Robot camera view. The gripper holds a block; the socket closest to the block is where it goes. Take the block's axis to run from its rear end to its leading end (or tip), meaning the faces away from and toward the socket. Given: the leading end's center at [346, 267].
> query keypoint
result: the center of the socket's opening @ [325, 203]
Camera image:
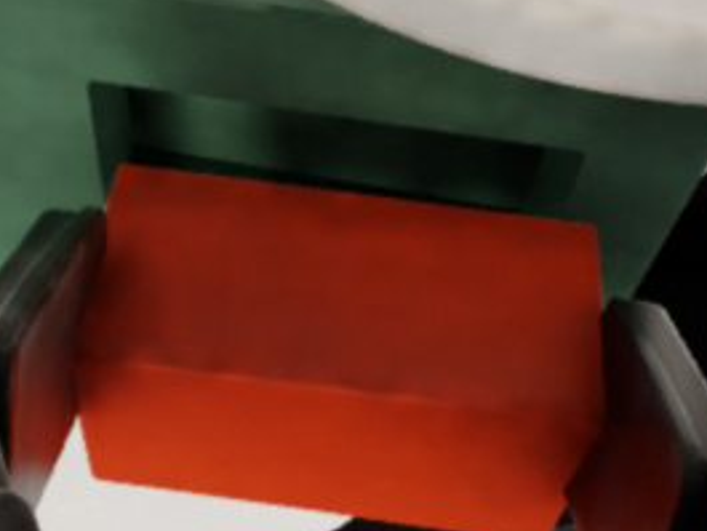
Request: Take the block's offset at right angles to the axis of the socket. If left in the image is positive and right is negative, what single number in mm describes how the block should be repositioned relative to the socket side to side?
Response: +3.8 mm

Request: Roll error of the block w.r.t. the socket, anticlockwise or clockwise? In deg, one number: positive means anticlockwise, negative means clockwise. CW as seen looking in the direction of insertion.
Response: 1.3

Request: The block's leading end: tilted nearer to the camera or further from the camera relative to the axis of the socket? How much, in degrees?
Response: further, 3.9°

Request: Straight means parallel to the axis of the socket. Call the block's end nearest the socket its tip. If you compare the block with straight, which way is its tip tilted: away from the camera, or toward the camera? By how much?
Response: Away from the camera, 3.9 degrees
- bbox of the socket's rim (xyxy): [88, 83, 583, 298]
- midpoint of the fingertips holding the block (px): [341, 324]
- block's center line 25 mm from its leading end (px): [328, 429]
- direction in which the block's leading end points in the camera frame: [0.10, -0.81, 0.58]

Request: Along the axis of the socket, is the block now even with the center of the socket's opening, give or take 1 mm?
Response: no
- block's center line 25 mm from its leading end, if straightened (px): [328, 436]
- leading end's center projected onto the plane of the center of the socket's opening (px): [353, 210]
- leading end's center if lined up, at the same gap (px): [318, 259]
